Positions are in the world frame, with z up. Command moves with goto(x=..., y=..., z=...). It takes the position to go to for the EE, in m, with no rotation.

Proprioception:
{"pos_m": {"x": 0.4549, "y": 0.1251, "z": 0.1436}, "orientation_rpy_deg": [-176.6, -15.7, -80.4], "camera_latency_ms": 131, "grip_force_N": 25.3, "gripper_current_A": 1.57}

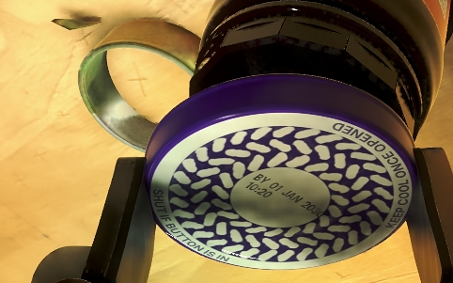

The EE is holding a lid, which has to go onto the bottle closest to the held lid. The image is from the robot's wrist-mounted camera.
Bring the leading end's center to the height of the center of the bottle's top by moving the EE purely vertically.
goto(x=0.4549, y=0.1251, z=0.1303)

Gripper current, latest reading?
1.57 A
